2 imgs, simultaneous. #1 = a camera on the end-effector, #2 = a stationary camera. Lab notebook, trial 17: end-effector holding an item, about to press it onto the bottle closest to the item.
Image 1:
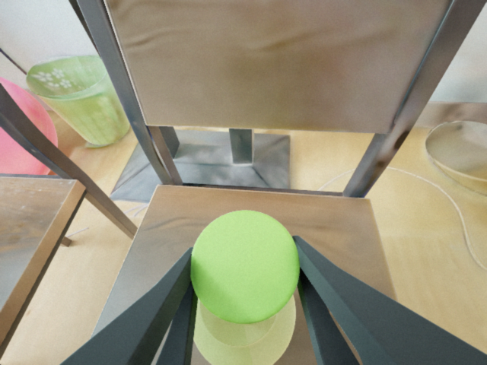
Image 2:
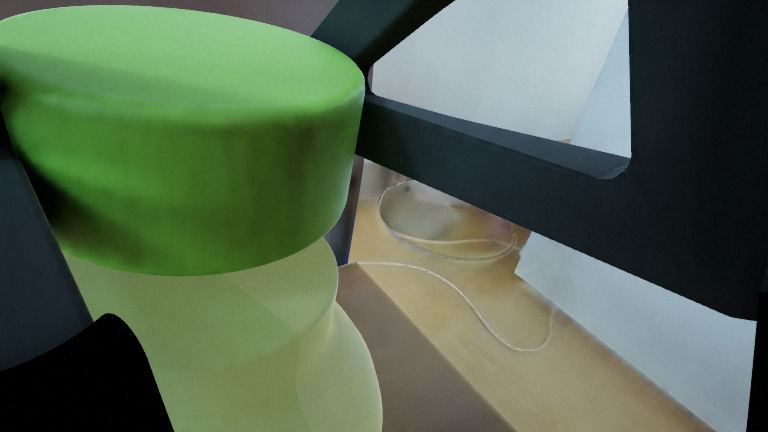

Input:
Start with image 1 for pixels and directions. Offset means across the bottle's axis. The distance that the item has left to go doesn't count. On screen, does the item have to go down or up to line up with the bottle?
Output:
Down
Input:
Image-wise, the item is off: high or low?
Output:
High
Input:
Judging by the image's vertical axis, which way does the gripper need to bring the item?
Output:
Down
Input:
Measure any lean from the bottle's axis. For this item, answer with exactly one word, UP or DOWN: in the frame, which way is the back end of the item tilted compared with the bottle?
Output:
DOWN
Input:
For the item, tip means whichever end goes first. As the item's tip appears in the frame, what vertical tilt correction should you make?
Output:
Tip tilted down
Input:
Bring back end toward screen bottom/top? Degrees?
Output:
Toward screen top, 2°
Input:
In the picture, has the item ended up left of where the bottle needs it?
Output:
No
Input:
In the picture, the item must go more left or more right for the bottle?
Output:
More left
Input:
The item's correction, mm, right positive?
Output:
-4 mm
